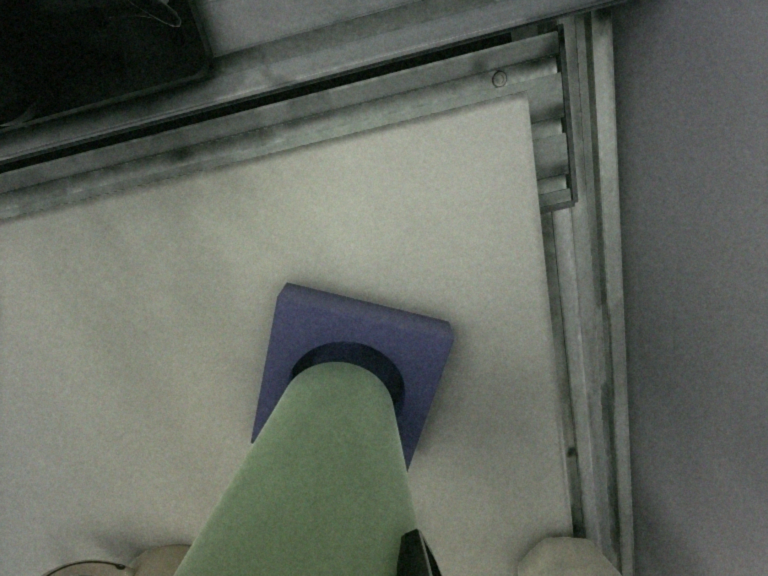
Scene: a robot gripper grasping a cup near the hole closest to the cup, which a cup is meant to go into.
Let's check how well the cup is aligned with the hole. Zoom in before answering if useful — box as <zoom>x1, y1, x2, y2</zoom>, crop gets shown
<zoom>150, 206, 520, 576</zoom>
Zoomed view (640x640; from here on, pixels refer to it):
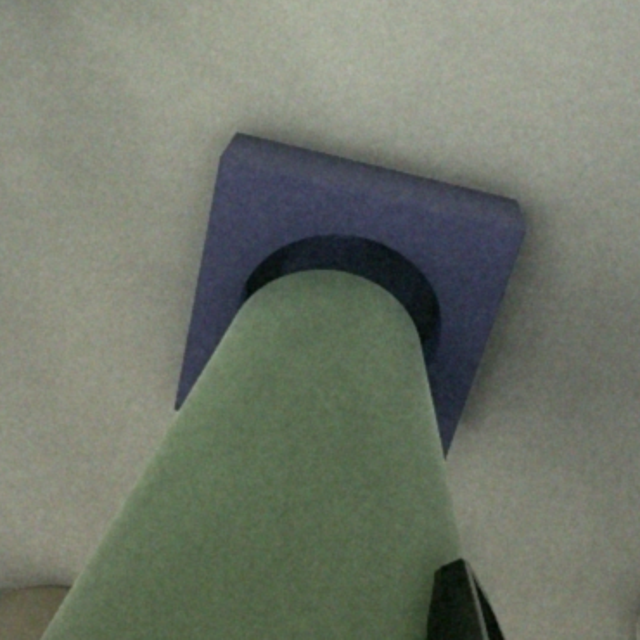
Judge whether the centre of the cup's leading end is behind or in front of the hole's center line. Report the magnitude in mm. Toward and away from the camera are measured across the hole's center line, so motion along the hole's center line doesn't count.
behind, 2.8 mm
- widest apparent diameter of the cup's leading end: 188 px
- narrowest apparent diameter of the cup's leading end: 157 px
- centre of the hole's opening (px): (339, 326)
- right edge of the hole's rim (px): (440, 341)
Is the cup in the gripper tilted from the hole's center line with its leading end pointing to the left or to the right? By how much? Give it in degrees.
0 deg
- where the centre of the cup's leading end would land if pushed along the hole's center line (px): (329, 331)
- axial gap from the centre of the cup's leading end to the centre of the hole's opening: 9.9 mm
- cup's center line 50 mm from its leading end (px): (304, 469)
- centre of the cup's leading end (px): (325, 349)
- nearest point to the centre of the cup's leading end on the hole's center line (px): (336, 344)
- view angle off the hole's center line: 35 deg
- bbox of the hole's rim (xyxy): [236, 234, 441, 409]
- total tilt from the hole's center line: 0 deg
